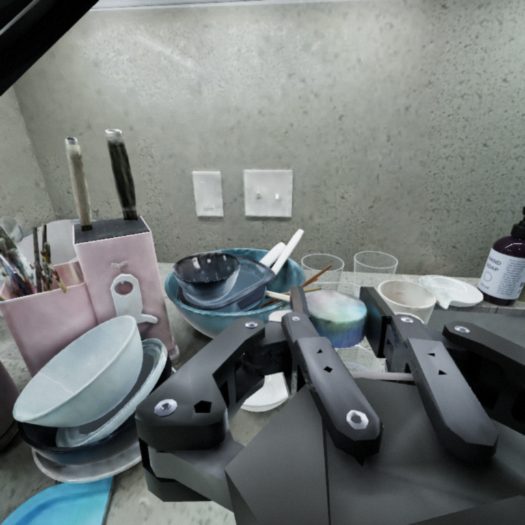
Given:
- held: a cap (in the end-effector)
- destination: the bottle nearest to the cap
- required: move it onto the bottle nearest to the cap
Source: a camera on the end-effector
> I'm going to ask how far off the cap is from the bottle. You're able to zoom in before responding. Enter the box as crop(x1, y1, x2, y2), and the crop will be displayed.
crop(220, 250, 400, 430)
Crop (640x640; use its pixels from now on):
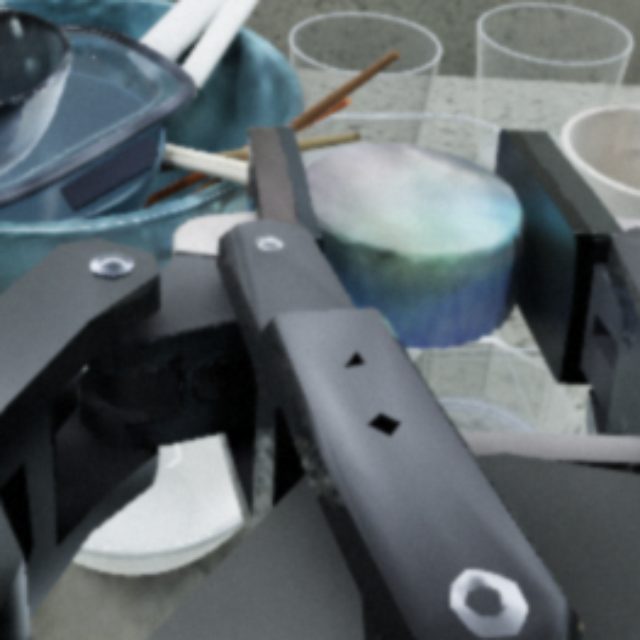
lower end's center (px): [400, 279]
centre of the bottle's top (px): [482, 395]
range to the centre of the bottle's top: 17.8 cm
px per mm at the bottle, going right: 6.9
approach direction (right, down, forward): [0.01, 0.90, 0.43]
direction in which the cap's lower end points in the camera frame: [0.00, 0.92, 0.38]
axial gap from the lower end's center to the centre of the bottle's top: 17.1 mm
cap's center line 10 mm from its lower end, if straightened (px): [406, 225]
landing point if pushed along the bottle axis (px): [389, 364]
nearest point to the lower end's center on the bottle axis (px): [498, 308]
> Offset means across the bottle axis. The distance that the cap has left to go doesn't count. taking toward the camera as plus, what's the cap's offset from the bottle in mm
-2.2 mm
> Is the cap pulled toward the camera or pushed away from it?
pushed
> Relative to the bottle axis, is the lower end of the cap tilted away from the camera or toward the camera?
toward
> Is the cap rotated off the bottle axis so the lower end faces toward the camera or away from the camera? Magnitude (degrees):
toward, 3°
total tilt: 3°
